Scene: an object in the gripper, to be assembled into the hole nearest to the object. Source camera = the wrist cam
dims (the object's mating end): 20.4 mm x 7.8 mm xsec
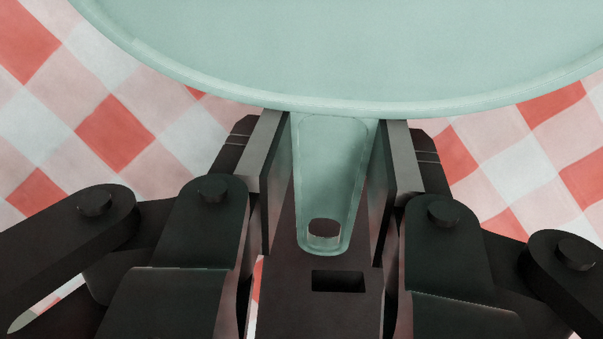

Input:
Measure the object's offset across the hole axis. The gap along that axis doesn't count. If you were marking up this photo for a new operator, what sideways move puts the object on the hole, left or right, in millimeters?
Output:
Right, 9 mm
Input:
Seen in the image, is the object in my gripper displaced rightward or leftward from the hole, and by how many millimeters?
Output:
Leftward, 9 mm
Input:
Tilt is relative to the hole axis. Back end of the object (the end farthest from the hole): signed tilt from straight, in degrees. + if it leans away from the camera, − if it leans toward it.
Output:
-11.3°
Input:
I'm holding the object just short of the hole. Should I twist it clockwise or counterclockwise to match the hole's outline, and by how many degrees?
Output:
Counterclockwise, 6.0 degrees.
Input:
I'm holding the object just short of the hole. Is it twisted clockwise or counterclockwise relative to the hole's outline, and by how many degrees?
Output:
Clockwise, 6.0 degrees.
